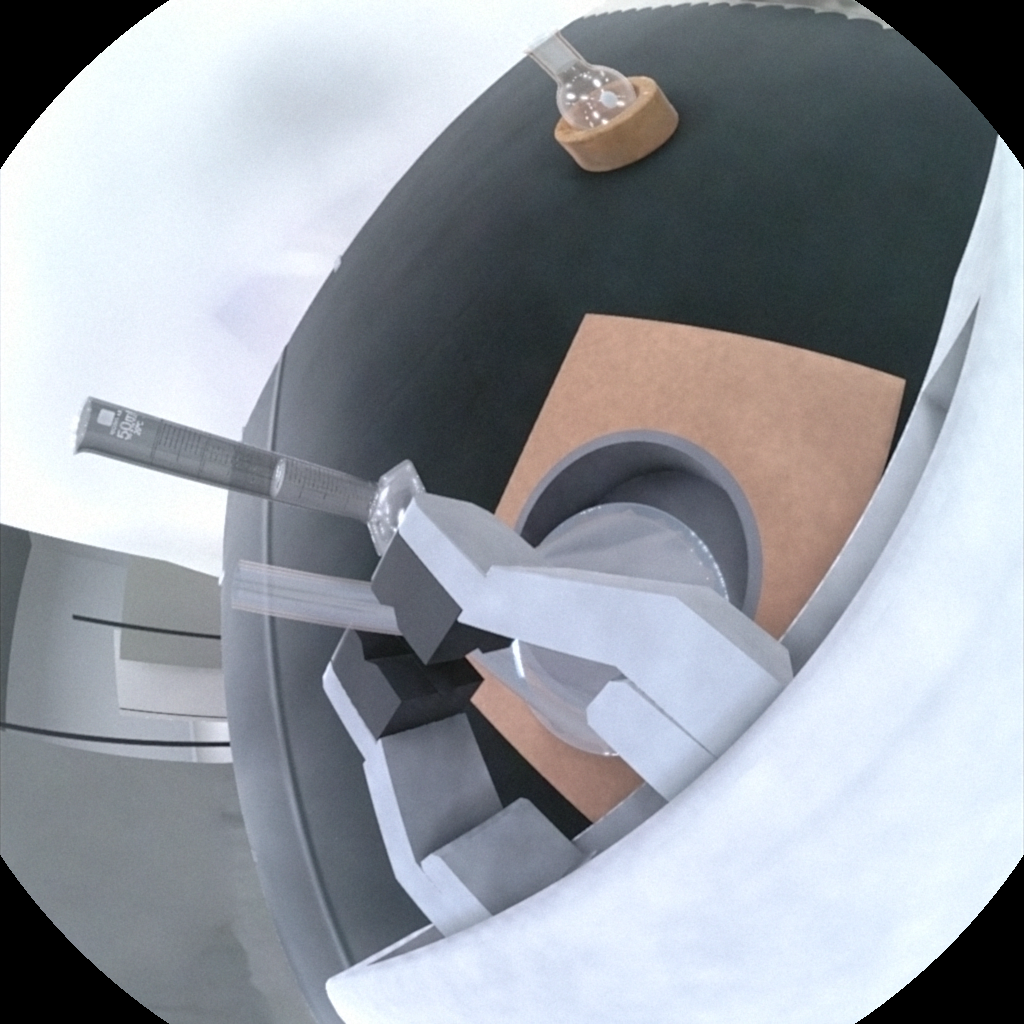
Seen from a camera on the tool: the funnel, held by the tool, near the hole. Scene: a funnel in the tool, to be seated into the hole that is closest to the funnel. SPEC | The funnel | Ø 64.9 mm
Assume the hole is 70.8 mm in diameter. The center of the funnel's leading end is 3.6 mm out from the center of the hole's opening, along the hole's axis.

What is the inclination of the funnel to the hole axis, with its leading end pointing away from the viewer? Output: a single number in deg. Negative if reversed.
-1.5
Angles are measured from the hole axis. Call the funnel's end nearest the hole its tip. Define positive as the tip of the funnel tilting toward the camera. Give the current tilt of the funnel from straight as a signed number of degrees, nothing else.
1.5
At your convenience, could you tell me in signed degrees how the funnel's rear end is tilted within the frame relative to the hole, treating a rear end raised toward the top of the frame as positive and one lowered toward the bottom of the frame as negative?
+2.0°
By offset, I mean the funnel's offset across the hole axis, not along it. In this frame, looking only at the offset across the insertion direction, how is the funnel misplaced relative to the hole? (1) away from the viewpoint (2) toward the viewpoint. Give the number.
2
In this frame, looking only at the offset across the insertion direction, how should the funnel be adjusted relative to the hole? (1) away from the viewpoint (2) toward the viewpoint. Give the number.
1
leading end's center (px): (605, 628)
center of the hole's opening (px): (614, 570)
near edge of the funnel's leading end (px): (730, 641)
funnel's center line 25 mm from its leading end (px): (542, 625)
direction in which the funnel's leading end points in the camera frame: [0.68, 0.24, 0.69]
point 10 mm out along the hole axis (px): (594, 566)
